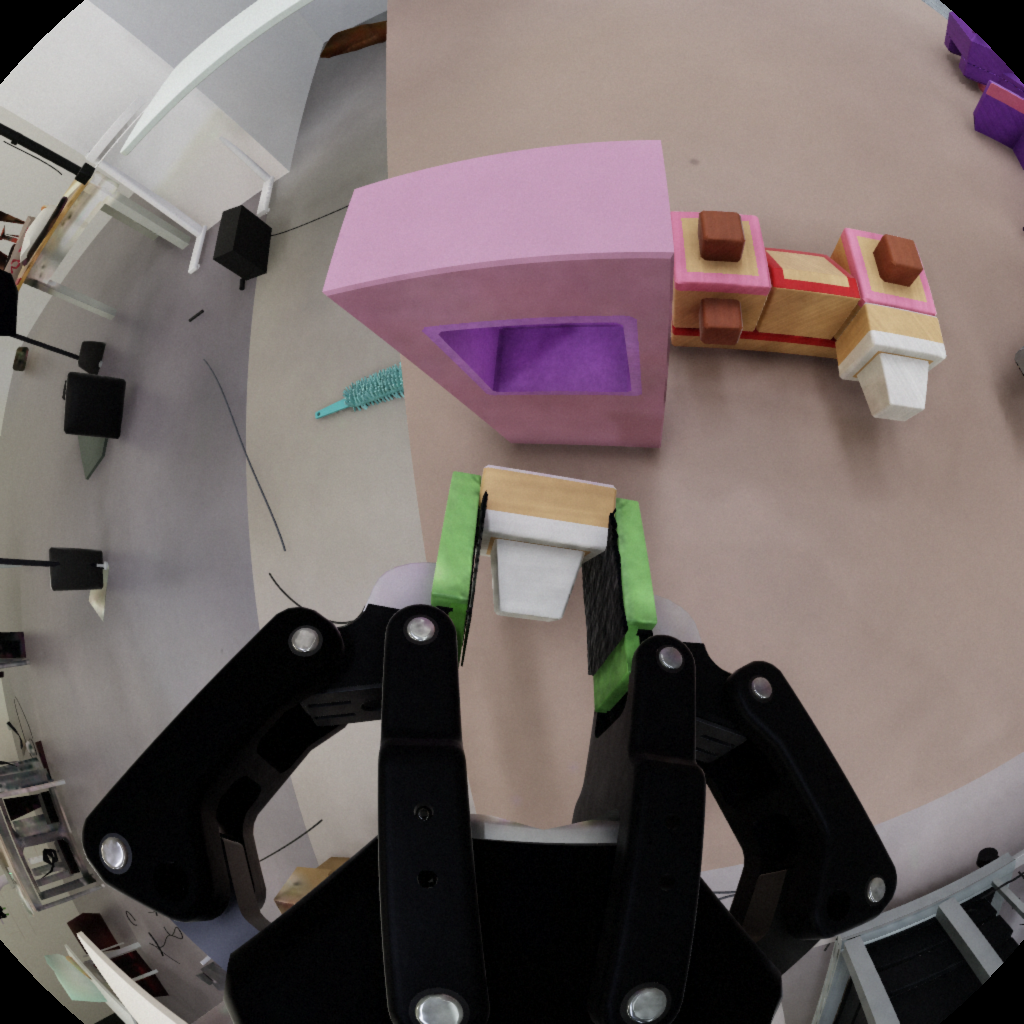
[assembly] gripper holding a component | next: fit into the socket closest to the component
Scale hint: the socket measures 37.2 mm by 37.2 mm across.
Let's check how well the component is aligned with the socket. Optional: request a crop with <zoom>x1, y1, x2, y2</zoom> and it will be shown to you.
<zoom>310, 230, 740, 660</zoom>
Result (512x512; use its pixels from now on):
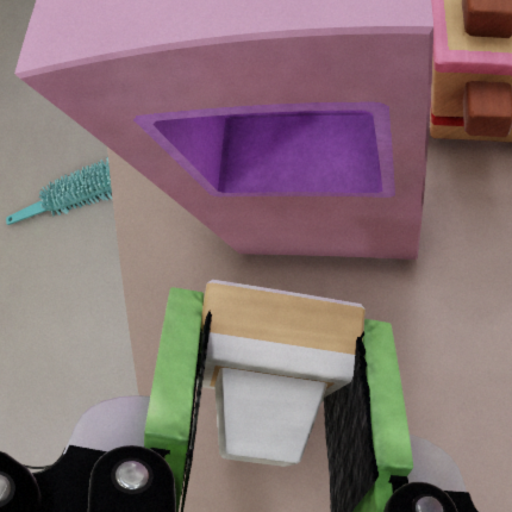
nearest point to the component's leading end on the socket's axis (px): [269, 299]
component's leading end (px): [275, 314]

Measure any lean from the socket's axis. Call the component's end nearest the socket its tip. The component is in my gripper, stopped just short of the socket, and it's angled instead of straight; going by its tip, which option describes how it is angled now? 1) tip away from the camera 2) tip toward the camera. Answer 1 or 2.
1

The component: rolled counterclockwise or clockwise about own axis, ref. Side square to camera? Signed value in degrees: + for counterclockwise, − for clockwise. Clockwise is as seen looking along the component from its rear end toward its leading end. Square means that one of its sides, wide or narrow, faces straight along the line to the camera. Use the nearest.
-7
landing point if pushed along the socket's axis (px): [284, 196]
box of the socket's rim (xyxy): [149, 110, 383, 193]
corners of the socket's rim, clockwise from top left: [149, 121], [372, 110], [383, 193], [219, 193]

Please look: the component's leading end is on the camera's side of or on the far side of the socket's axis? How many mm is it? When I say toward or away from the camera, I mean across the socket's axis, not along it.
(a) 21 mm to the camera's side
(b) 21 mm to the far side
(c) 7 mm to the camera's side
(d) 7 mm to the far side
b

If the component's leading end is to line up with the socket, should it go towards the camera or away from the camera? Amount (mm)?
towards, 21 mm

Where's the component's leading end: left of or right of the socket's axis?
right

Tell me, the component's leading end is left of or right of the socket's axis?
right

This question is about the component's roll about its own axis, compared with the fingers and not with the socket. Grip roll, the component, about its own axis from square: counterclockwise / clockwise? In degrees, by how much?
counterclockwise, 1°

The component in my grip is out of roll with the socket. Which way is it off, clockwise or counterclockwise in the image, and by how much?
Clockwise, by 21°.
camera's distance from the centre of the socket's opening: 10.6 cm
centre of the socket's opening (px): [280, 158]
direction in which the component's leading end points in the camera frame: [0.13, -0.95, 0.27]
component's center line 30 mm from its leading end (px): [258, 451]
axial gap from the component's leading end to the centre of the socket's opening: 27 mm

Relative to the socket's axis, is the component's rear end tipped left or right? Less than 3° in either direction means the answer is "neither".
neither

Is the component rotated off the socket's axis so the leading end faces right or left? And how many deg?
right, 2°
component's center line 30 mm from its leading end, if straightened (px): [264, 451]
